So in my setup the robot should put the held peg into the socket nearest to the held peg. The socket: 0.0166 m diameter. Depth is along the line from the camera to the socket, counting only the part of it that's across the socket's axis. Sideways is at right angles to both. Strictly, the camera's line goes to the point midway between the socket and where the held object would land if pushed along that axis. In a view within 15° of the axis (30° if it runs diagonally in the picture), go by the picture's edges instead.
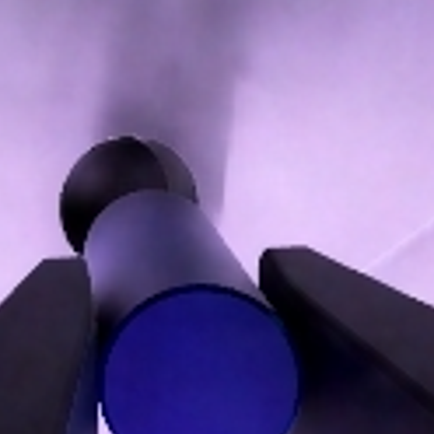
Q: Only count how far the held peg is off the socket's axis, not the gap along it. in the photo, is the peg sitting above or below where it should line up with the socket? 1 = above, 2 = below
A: 2

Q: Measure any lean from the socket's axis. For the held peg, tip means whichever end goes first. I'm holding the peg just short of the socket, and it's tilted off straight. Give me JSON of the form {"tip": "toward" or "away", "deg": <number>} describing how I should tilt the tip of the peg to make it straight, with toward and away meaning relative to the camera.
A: {"tip": "toward", "deg": 7}

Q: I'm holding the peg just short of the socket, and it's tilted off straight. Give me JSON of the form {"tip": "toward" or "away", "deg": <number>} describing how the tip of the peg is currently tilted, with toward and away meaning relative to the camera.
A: {"tip": "away", "deg": 7}

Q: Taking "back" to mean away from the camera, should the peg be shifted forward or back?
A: forward

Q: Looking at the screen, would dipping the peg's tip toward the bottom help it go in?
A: Yes

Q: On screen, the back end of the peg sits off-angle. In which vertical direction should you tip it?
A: Up
